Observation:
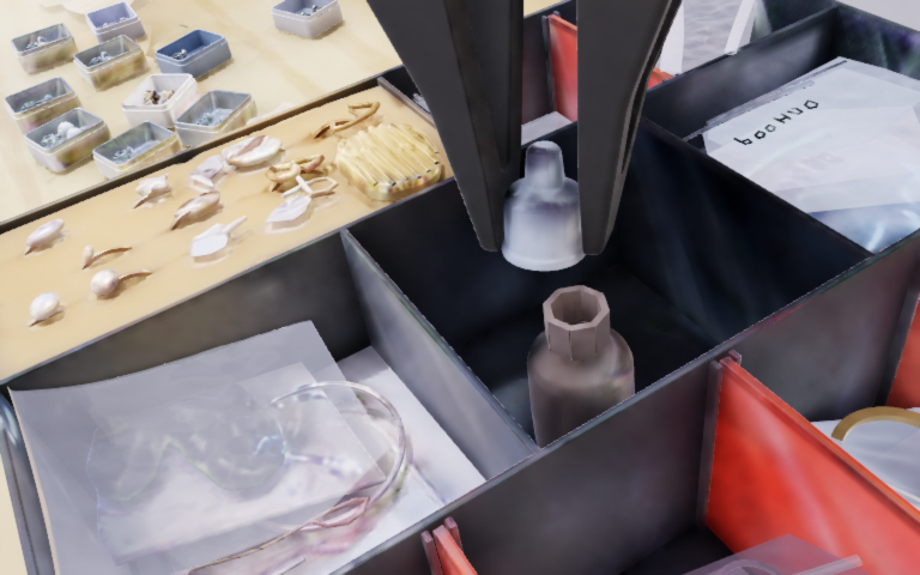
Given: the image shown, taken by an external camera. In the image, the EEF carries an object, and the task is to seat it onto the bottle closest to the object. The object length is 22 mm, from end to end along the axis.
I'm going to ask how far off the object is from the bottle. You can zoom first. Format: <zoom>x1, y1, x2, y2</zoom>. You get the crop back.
<zoom>420, 110, 690, 380</zoom>
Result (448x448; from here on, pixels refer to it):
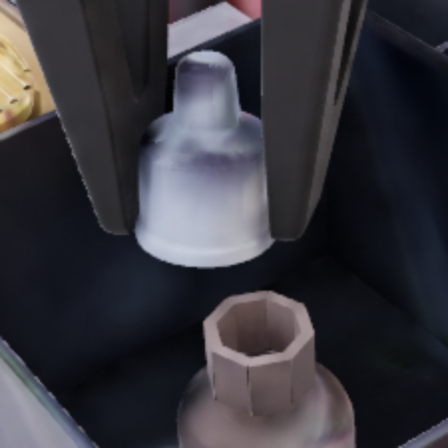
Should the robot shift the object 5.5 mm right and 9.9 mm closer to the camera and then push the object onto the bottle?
Not yet. Swing the object's top 4° left and 11° closer to the camera, pivoting on its leading end. Then make that move, and slide it straight on.
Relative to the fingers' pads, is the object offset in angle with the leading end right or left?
left
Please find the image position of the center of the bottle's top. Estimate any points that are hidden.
(258, 327)
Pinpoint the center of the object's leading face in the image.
(204, 233)
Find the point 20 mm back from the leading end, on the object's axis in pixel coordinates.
(204, 74)
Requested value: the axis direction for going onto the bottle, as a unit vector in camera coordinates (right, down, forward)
[0.13, 0.74, 0.66]
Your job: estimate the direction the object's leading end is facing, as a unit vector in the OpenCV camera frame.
[0.05, 0.86, 0.51]
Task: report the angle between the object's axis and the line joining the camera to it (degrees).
62°
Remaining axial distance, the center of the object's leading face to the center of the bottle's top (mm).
6.4 mm
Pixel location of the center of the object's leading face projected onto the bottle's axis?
(256, 286)
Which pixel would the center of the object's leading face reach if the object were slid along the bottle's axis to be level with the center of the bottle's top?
(208, 274)
